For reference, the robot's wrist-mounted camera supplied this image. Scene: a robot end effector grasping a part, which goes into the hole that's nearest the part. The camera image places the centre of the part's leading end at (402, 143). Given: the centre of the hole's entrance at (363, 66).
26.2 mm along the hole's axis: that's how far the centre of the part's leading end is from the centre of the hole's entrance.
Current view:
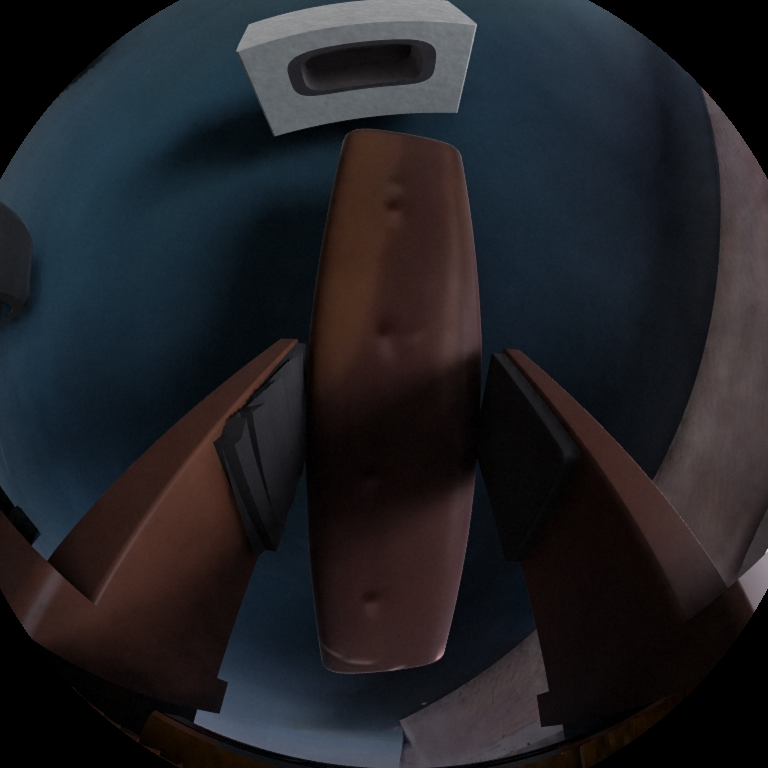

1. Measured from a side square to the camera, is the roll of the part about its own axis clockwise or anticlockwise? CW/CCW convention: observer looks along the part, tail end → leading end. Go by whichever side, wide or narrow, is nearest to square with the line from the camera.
clockwise
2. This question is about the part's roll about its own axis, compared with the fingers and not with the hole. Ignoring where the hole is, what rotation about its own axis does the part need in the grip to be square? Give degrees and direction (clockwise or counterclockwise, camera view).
12° counterclockwise
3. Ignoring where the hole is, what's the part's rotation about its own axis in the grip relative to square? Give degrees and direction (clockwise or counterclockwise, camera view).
12° clockwise
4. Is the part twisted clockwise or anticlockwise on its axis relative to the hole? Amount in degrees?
clockwise, 11 degrees
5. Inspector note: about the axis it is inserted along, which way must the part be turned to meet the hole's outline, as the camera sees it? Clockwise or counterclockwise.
counterclockwise
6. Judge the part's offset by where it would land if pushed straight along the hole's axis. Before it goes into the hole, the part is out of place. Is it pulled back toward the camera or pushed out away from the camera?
Pushed out
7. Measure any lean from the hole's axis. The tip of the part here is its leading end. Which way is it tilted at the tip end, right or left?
right
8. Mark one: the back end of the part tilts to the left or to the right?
left
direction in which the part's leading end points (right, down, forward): [0.04, -1.00, 0.01]
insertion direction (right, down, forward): [-0.16, -0.99, 0.04]
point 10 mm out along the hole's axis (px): (367, 78)
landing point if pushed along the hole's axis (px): (387, 101)
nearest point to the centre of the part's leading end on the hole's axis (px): (375, 104)
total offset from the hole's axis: 18.7 mm
